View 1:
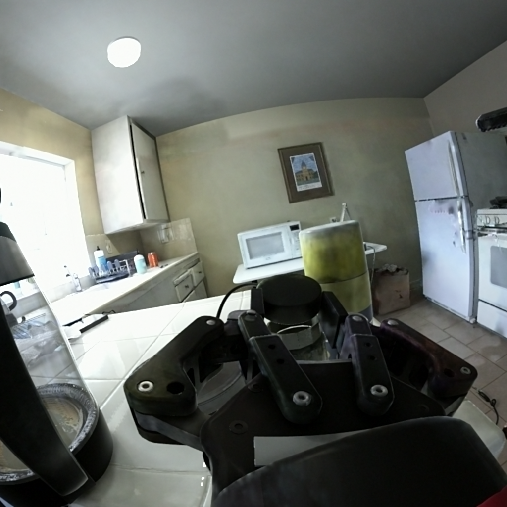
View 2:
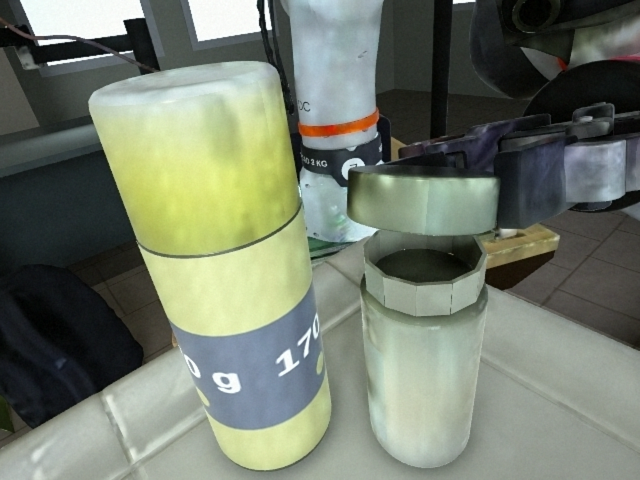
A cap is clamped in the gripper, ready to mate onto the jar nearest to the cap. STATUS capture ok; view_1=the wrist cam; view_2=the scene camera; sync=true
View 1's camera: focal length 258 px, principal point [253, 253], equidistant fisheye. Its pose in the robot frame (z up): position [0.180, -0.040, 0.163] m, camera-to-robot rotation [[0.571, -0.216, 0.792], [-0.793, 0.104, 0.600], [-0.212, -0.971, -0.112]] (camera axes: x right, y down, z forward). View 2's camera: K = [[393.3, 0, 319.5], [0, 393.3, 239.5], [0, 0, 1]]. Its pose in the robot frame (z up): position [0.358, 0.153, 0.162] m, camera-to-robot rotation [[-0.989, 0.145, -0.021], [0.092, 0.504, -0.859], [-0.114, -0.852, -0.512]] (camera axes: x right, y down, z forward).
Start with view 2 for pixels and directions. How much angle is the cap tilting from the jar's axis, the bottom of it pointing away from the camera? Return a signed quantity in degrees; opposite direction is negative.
-18

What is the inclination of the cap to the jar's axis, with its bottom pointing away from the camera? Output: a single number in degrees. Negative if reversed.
-18

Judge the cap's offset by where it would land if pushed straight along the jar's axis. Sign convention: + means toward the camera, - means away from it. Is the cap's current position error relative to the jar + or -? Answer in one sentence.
The error is +.

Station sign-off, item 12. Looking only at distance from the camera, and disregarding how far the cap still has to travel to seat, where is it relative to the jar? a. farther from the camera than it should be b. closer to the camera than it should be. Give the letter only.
b

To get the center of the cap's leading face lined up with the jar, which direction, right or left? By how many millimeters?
right, 1.5 mm

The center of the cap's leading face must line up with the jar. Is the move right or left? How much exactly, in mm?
right, 1.5 mm

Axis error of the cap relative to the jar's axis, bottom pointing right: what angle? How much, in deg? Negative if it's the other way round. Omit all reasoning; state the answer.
-4
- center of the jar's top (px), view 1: [292, 322]
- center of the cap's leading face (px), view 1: [289, 305]
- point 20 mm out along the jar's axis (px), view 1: [287, 295]
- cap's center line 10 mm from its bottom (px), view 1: [288, 293]
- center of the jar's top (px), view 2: [422, 248]
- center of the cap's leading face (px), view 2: [417, 218]
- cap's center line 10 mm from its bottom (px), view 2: [420, 185]
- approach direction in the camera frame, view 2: [0.11, 0.85, 0.51]
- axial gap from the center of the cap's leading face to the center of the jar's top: 12.1 mm
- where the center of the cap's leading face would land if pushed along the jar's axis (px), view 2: [417, 251]
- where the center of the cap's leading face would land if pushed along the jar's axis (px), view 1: [292, 321]

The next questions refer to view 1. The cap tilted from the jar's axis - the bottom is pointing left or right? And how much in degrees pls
left, 8°

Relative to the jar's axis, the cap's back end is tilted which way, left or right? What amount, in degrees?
right, 8°
